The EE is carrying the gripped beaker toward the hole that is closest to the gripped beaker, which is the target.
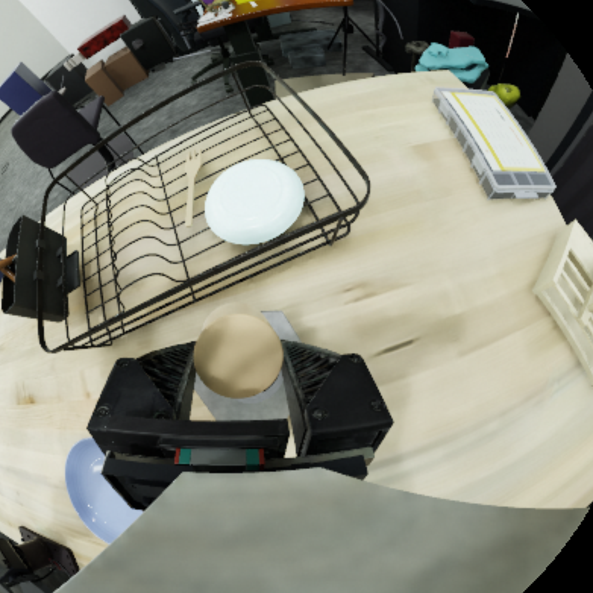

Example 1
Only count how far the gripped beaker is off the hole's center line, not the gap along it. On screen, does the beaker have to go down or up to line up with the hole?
Down
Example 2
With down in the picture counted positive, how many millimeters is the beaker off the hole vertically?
-33 mm
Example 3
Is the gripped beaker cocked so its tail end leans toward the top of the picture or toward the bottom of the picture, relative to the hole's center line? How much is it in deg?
8° down
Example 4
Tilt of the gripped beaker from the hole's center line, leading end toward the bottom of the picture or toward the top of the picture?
Up
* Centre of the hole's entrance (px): [250, 371]
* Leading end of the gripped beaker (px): [236, 336]
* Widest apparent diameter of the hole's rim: 69 px
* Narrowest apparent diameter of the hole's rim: 66 px
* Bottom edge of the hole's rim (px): [250, 403]
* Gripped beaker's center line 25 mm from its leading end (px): [237, 345]
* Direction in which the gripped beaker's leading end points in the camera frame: [-0.03, -0.11, 0.99]
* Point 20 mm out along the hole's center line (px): [252, 376]
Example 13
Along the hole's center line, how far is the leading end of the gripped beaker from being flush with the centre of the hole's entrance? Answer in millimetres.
Hard to tell when looking along the axis: roughly 8 to 35 mm. A look from the side would settle it.
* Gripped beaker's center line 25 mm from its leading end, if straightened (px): [236, 340]
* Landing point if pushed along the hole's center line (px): [235, 335]
